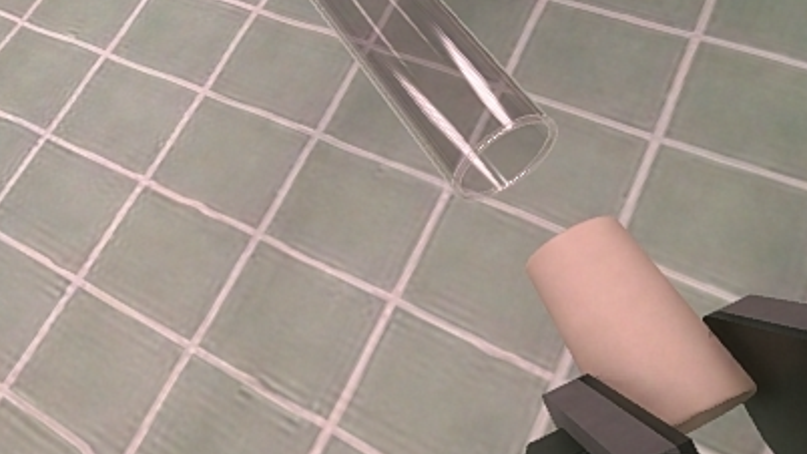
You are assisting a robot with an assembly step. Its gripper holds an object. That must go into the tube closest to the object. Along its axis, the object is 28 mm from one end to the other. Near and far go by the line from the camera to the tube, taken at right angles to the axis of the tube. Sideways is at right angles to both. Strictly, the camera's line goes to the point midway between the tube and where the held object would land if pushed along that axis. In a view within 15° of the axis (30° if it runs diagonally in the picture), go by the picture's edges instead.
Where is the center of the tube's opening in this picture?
(507, 162)
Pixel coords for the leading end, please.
(569, 243)
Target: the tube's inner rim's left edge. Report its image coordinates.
(464, 194)
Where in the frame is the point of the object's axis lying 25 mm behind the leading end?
(678, 404)
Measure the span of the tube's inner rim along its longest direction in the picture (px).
108 px
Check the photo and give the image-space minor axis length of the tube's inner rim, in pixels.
44 px
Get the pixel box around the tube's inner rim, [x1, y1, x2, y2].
[462, 124, 552, 198]
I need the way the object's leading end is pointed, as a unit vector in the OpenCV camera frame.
[-0.36, -0.73, 0.58]
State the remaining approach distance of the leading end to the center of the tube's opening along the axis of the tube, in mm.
16.3 mm
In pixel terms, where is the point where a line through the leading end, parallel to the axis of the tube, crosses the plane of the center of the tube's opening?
(504, 164)
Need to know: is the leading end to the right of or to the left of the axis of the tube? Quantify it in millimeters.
left, 0.6 mm
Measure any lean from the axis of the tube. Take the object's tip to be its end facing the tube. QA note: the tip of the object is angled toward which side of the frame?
Right
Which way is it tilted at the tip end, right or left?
right
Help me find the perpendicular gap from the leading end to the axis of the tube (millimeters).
0.6 mm
